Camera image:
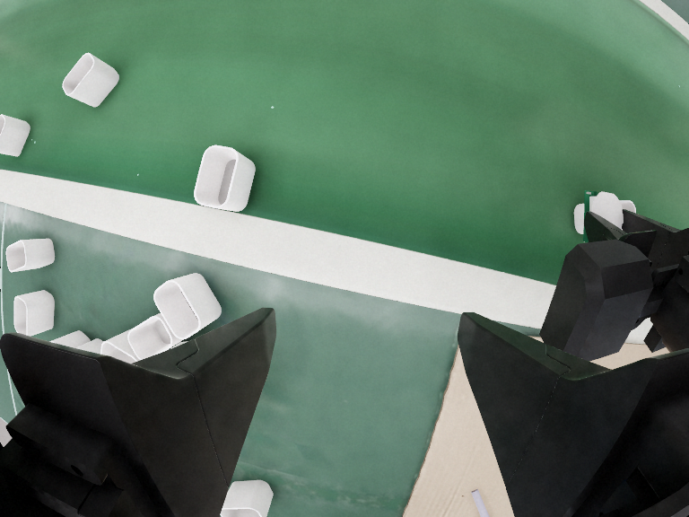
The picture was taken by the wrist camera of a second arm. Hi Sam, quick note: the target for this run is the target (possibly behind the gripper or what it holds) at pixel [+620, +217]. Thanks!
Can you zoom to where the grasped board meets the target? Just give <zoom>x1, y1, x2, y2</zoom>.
<zoom>500, 130, 670, 300</zoom>
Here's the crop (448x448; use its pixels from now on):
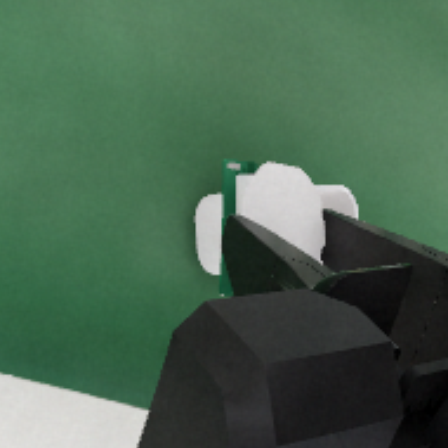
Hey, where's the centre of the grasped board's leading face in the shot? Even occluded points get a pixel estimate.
x=264, y=231
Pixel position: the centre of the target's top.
x=318, y=230
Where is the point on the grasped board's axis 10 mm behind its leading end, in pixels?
x=286, y=231
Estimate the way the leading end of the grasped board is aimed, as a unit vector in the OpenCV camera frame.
[0.01, -0.09, 1.00]
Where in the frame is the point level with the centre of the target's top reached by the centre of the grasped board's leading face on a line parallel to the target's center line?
x=256, y=231
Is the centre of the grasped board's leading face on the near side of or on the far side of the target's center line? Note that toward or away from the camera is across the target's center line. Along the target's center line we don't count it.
near side
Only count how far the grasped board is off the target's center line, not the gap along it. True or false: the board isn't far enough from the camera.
True
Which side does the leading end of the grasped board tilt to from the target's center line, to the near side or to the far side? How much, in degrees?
near side, 0.6°
